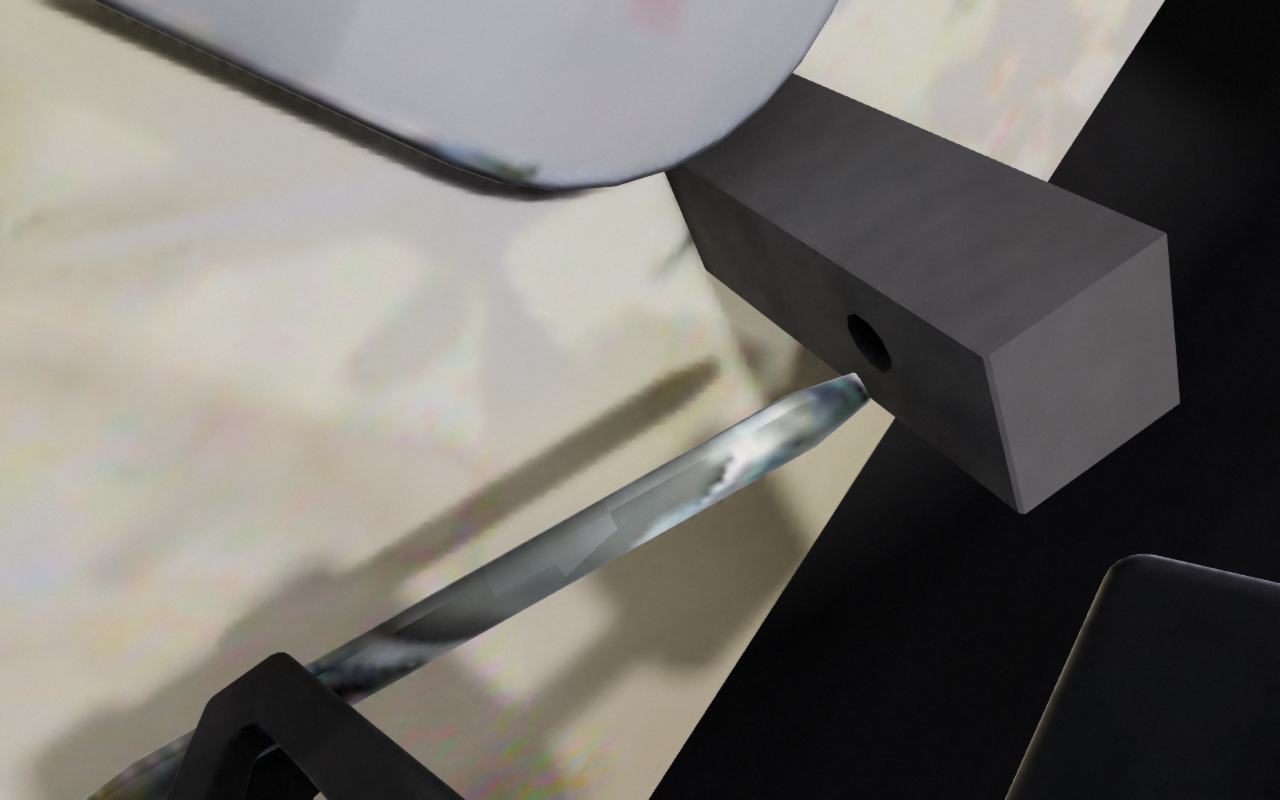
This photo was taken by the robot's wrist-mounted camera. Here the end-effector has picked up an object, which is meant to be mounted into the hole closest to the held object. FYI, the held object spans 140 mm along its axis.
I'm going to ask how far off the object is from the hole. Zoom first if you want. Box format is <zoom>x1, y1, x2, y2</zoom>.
<zoom>660, 230, 940, 510</zoom>
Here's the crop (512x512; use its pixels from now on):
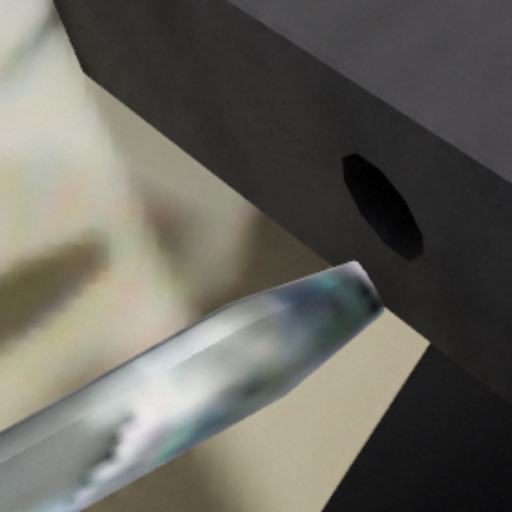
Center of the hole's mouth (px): (382, 207)
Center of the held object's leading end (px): (369, 286)
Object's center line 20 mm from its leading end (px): (161, 402)
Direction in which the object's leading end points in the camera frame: [0.87, -0.49, -0.05]
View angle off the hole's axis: 71°
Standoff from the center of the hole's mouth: 4.9 mm
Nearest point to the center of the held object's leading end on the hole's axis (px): (336, 239)
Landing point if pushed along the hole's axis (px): (416, 254)
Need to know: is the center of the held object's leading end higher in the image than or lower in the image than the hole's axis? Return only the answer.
Lower
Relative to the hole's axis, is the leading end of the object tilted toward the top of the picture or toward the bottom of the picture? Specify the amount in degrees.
5° down
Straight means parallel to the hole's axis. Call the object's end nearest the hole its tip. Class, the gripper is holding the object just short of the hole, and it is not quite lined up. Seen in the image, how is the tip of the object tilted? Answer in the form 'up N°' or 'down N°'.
down 5°
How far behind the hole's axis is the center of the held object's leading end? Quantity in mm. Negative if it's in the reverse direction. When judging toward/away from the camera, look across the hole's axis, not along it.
-0.1
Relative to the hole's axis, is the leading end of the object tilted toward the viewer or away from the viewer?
Toward
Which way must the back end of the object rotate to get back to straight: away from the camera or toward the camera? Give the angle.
Toward the camera, 10°
